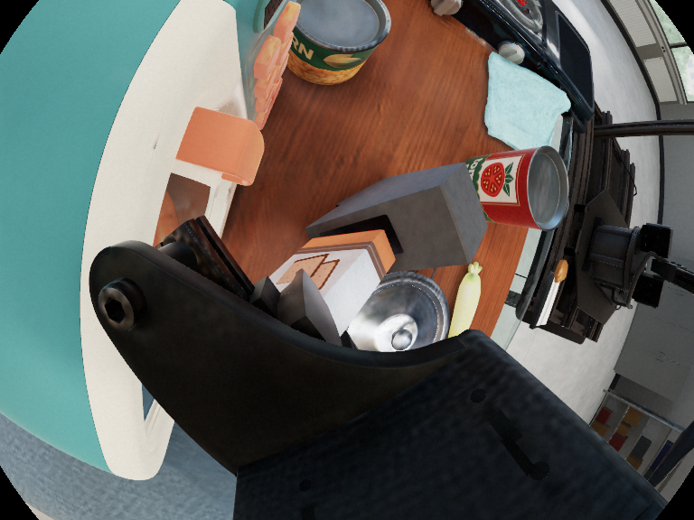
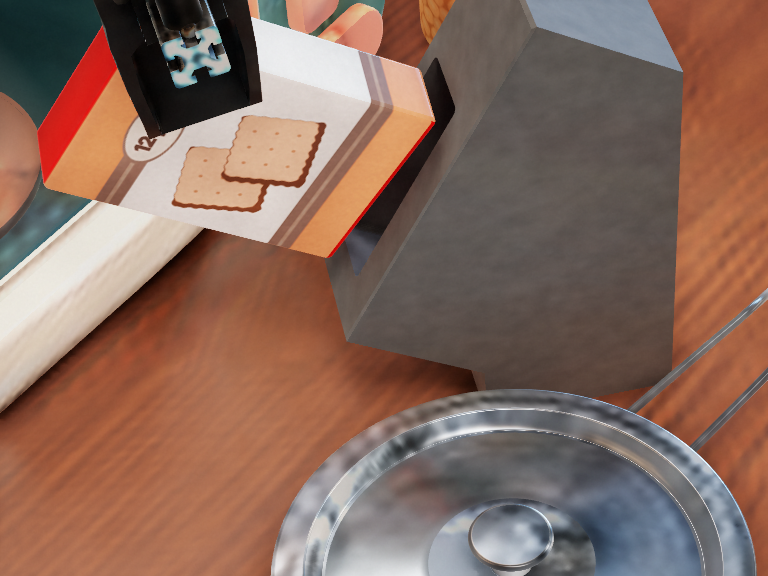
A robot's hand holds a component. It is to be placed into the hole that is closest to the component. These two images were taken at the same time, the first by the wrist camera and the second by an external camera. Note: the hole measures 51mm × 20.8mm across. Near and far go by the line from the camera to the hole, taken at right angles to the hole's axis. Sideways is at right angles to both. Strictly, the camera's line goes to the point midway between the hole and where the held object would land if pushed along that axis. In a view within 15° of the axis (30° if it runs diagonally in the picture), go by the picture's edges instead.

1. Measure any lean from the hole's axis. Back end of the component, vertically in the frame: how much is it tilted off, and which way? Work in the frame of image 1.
5°, down

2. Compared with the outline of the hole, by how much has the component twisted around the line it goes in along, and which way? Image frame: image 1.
Clockwise, 7°.

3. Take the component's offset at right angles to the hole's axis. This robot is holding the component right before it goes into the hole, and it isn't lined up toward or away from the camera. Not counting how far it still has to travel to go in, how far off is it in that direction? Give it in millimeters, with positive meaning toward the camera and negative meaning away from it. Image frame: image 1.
-0.6 mm

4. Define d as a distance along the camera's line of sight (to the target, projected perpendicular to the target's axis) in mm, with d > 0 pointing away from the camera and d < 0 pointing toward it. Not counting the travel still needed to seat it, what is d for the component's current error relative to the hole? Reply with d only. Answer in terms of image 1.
0.6

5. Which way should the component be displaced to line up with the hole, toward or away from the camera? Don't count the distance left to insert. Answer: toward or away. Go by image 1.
toward

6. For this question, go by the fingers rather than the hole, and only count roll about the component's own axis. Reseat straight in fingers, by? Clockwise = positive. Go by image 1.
-9°

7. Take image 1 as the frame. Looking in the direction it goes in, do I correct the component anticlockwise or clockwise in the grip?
anticlockwise

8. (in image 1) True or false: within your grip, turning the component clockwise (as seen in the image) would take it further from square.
True
